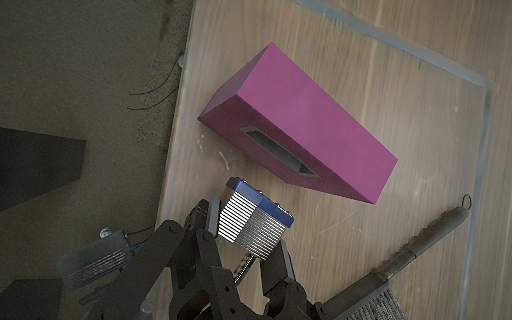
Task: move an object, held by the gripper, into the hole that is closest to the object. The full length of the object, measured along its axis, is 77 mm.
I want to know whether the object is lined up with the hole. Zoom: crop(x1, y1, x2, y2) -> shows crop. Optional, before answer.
crop(180, 110, 390, 320)
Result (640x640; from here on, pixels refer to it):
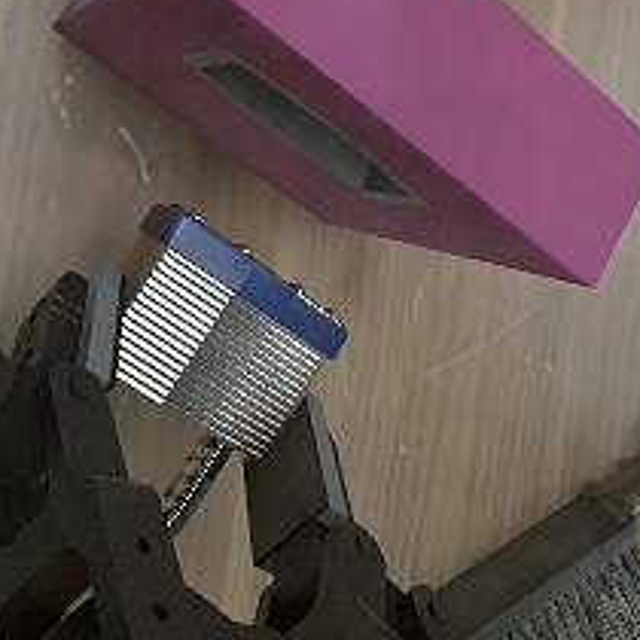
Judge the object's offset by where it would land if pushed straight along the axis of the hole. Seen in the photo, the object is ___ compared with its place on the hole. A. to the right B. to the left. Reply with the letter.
A
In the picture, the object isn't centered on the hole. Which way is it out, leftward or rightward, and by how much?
Rightward, 6.0 mm
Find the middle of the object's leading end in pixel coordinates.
(258,258)
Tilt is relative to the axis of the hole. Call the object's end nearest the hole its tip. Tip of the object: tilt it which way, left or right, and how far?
2° to the left
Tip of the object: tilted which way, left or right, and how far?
2° to the right
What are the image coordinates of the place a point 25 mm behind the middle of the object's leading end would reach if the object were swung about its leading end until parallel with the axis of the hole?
(202,352)
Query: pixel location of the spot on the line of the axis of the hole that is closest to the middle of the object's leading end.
(236,244)
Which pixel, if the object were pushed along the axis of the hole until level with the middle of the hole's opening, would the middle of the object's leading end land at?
(326,145)
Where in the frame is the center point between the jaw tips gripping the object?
(187,366)
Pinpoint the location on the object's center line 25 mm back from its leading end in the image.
(198,349)
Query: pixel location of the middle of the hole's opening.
(305,132)
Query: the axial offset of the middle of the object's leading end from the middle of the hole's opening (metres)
0.0317 m
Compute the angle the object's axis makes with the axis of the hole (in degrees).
2°
